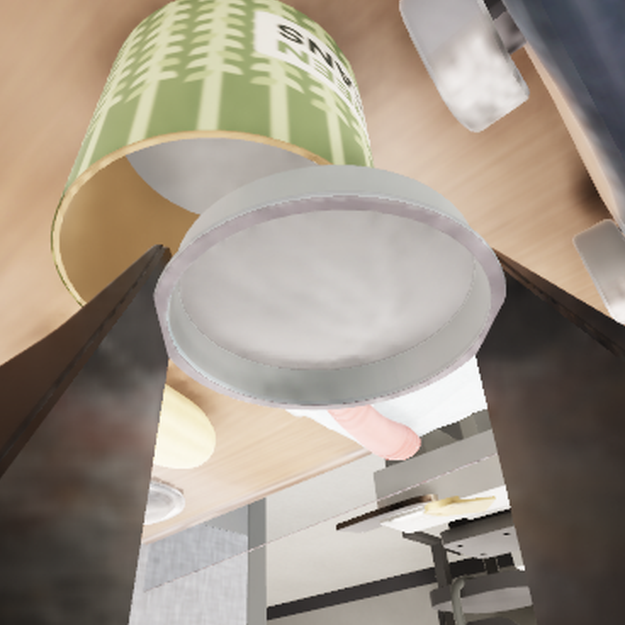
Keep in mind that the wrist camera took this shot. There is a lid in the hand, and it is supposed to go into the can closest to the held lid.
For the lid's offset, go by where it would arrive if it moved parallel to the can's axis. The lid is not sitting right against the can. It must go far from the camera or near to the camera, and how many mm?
Near to the camera, by 3 mm.
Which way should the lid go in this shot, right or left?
It should go left.
